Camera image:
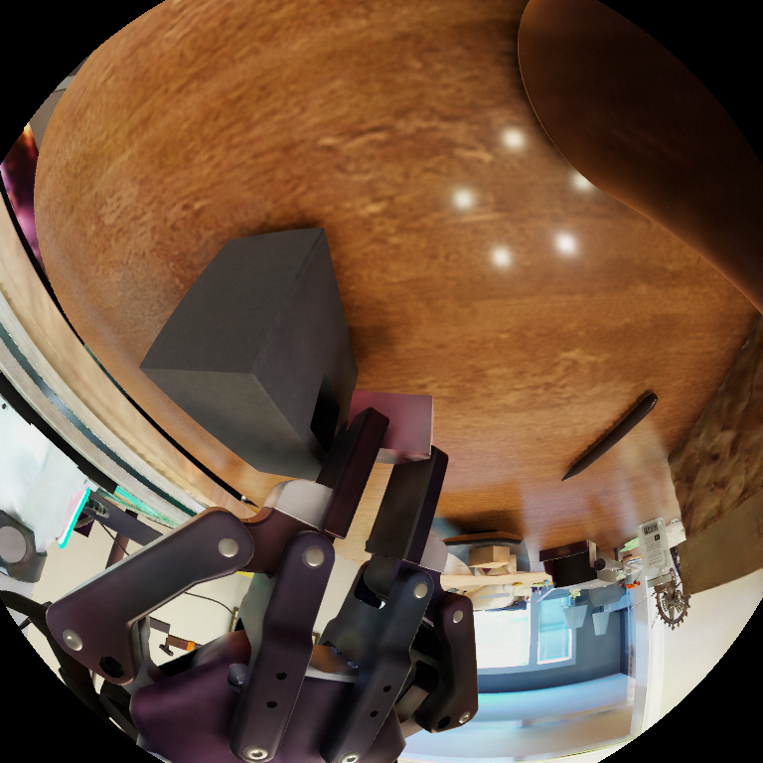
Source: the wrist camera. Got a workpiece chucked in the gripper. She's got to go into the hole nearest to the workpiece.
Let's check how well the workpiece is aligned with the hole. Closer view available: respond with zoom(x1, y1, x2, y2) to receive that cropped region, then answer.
zoom(290, 310, 470, 490)
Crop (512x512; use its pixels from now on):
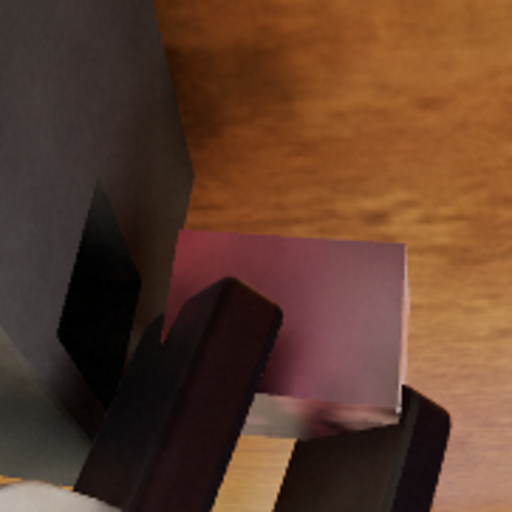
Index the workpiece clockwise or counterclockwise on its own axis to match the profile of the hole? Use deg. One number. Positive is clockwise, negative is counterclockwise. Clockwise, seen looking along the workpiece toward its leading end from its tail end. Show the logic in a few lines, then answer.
Across its leading end, its midline runs from (176, 408) to (197, 270)
Matched to the hole, that would run from (175, 405) to (198, 273)
So it's rolled about 6° counterclockwise
=> 6
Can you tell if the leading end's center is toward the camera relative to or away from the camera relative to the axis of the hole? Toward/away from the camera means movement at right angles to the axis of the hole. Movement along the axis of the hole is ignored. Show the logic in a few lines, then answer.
Leading end at (187, 337), hole at (105, 305)
Gap along the axis ≈ 8.3 mm
Pushed straight in, it lands at (122, 331)
Its miss has a component of 19.1 px away from the camera
Scale that way ≈ 2.44 px/mm
Offset = 19.1 / 2.44 = 7.8 mm
=> away
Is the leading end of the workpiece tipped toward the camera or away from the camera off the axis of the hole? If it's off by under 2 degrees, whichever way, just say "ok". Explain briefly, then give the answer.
If it were straight, the workpiece would be seen about 78° from end-on
It's seen about 77° from end-on
Its tail end leans 78 - 77 = 1° toward the camera, so its leading end points away from the camera
=> ok
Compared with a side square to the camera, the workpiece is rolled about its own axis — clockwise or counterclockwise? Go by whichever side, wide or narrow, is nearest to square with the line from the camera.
clockwise
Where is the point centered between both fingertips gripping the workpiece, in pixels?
(298, 368)
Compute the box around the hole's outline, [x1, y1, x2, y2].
[56, 174, 141, 420]
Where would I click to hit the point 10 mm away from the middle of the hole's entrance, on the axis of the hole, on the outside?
(189, 311)
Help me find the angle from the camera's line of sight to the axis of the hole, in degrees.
72
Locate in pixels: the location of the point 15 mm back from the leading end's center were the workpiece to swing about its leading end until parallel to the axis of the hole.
(310, 347)
